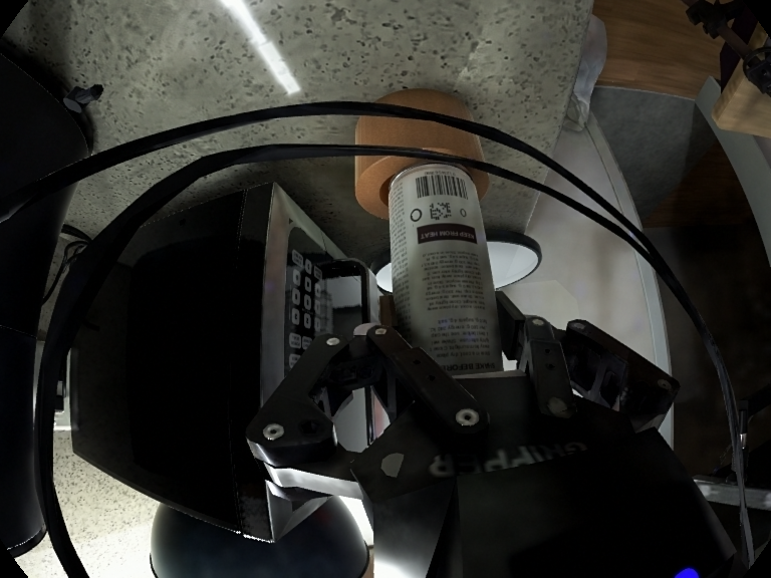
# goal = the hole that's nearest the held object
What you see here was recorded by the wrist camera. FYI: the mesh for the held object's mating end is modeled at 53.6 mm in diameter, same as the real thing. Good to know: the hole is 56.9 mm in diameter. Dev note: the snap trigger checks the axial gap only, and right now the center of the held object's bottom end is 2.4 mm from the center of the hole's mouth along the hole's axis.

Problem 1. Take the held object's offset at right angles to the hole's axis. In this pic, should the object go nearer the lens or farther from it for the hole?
Farther
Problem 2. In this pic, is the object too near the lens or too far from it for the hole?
Too near
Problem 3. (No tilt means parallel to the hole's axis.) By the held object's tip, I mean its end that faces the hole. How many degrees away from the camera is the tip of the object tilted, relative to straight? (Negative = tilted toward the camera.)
4°
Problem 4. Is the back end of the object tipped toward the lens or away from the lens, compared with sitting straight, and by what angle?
Toward the lens, 4°
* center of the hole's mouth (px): (423, 192)
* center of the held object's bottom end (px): (431, 186)
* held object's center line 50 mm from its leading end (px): (439, 259)
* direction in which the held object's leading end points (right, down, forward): [-0.03, -0.94, 0.33]
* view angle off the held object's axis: 53 deg
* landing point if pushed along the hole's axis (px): (430, 183)
